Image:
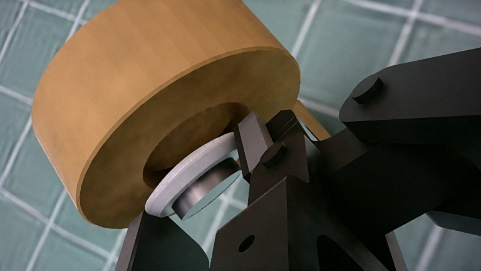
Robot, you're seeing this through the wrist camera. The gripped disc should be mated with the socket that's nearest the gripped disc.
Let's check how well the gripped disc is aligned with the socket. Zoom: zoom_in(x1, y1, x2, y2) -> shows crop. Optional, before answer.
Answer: zoom_in(30, 1, 300, 271)
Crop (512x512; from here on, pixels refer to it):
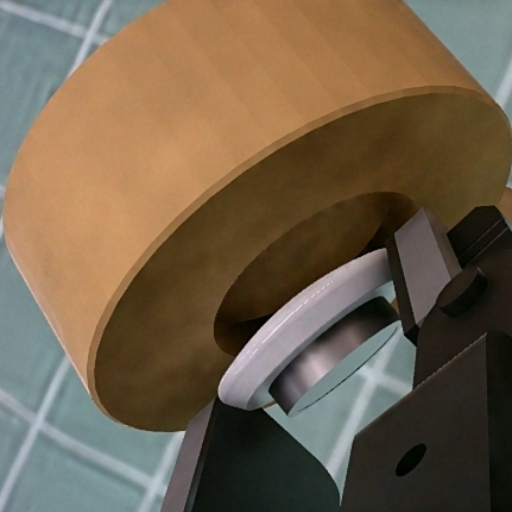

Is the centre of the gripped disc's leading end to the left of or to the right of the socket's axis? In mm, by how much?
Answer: Left, 5 mm

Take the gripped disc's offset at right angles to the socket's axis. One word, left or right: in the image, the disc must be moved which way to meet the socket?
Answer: right

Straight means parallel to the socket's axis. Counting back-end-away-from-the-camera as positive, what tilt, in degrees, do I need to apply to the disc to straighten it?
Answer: -13.6 degrees

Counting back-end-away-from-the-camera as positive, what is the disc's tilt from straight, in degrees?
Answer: 13.6 degrees

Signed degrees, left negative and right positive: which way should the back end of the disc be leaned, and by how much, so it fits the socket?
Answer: -3.9°

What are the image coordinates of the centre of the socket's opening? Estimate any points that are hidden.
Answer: (320, 278)

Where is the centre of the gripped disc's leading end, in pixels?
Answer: (294, 305)

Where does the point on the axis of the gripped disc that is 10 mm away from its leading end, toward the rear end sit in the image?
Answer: (343, 364)

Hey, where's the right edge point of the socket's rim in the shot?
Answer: (417, 208)

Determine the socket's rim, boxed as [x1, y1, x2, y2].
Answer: [214, 192, 419, 358]

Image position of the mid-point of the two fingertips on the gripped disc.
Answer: (362, 382)

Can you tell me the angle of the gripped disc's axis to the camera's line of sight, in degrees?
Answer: 78.4 deg

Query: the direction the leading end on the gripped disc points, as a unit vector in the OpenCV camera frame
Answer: [-0.64, -0.75, 0.17]

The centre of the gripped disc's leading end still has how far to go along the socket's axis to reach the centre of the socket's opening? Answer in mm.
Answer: 1 mm

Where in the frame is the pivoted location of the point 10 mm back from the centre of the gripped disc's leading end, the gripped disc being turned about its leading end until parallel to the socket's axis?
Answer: (336, 363)

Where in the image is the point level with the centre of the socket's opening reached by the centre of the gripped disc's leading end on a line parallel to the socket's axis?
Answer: (289, 297)
